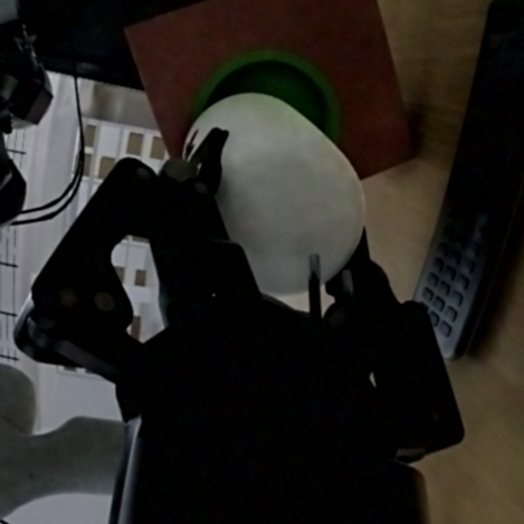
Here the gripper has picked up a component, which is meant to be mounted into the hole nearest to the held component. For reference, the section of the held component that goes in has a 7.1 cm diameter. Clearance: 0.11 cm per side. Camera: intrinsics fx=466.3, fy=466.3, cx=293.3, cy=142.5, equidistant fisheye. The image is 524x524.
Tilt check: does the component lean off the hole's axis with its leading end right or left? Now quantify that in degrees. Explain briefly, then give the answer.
Leading end at [249, 157]
50 mm back along its center line: [265, 189]
If it were straight, that would be at [269, 184]
The difference has a component of 4.0 px left
At about 2.23 px/mm, that's 4.0 / 2.23 = 1.8 mm
Its rear end leans asin(1.8 / 50) = 2° that way, so its leading end points right
Final answer: right, 2°

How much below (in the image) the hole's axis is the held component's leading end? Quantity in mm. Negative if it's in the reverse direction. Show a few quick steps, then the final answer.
Leading end at [249, 157], hole at [268, 127]
Gap along the axis ≈ 4.0 mm
Pushed straight in, it lands at [247, 155]
Its miss has a component of 27.1 px down in the image
Scale that way ≈ 1.79 px/mm
Offset = 27.1 / 1.79 = 15.1 mm
Final answer: +15.1

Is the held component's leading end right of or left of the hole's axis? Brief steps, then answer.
Leading end at [249, 157], hole at [268, 127]
Gap along the axis ≈ 4.0 mm
Pushed straight in, it lands at [247, 155]
Its miss has a component of 20.9 px left
Scale that way ≈ 1.79 px/mm
Offset = 20.9 / 1.79 = 11.7 mm
Final answer: left

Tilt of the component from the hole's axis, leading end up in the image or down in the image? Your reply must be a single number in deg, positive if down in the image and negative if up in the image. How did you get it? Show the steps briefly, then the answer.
Leading end at [249, 157]
50 mm back along its center line: [265, 189]
If it were straight, that would be at [269, 184]
The difference has a component of 4.5 px down in the image
At about 2.16 px/mm, that's 4.5 / 2.16 = 2.1 mm
Its rear end leans asin(2.1 / 50) = 2° that way, so its leading end points up in the image
Final answer: -2
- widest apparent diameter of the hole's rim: 133 px
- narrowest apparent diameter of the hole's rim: 127 px
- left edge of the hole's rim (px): [201, 131]
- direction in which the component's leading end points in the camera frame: [-0.23, -0.25, 0.94]
